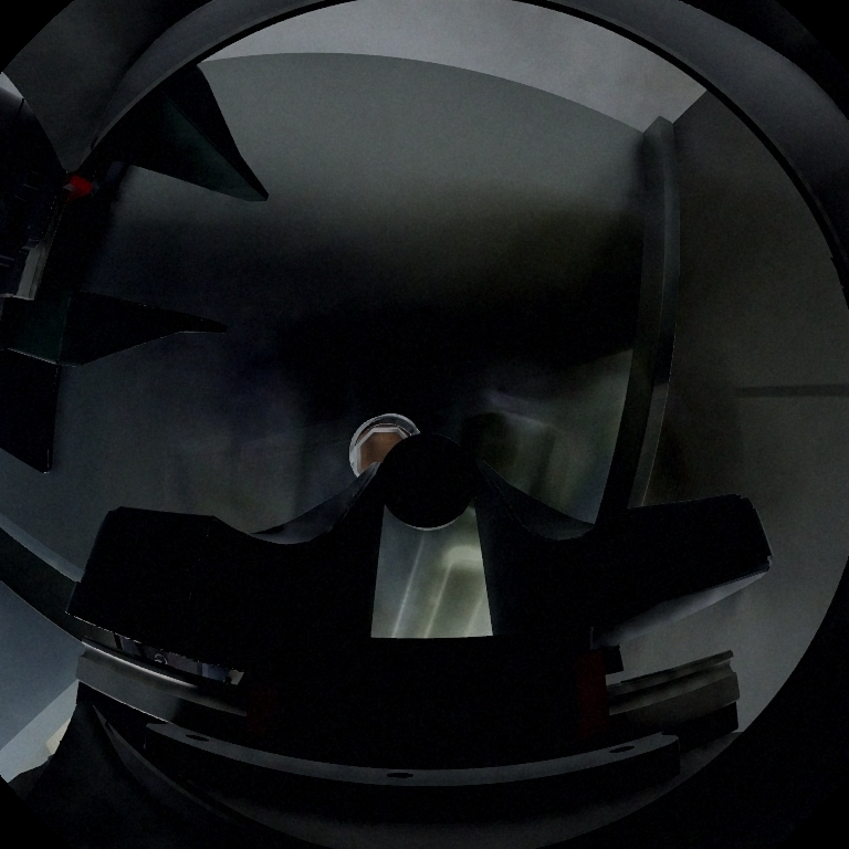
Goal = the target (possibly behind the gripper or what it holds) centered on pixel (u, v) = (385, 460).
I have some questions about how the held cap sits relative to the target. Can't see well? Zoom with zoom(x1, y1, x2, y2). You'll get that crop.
zoom(310, 410, 530, 630)
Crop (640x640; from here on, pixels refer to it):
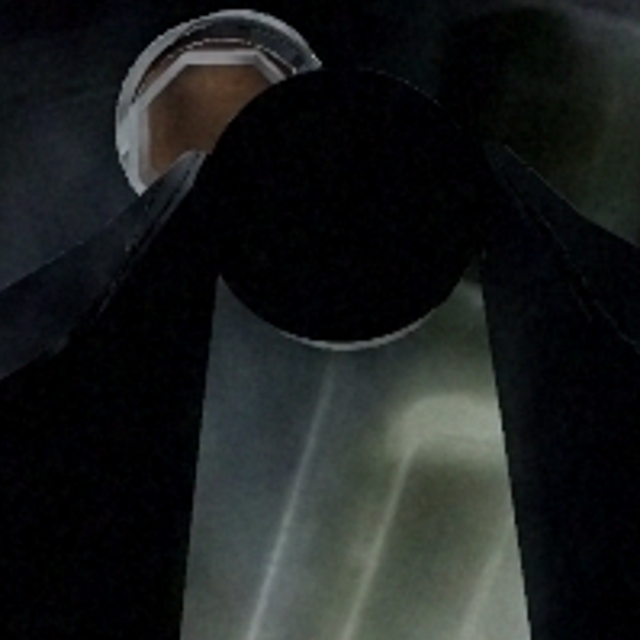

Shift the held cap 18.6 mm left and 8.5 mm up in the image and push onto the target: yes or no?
No. Swing the held cap's rear end 5° right and 20° down in the image, pivoting on its leading end. Then make that move, and slide it straight on.

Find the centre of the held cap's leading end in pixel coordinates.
[344, 221]

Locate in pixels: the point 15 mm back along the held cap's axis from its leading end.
[341, 205]

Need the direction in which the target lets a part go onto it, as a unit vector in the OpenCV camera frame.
[-0.06, -0.05, 1.00]

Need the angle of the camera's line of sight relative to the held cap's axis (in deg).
9°

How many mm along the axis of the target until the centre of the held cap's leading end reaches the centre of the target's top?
Hard to tell from nearly end-on: roughly 8 to 26 mm. A look from the side would help.

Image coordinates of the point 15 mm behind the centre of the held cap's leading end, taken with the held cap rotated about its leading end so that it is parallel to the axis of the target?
[352, 245]

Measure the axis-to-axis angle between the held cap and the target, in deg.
21°
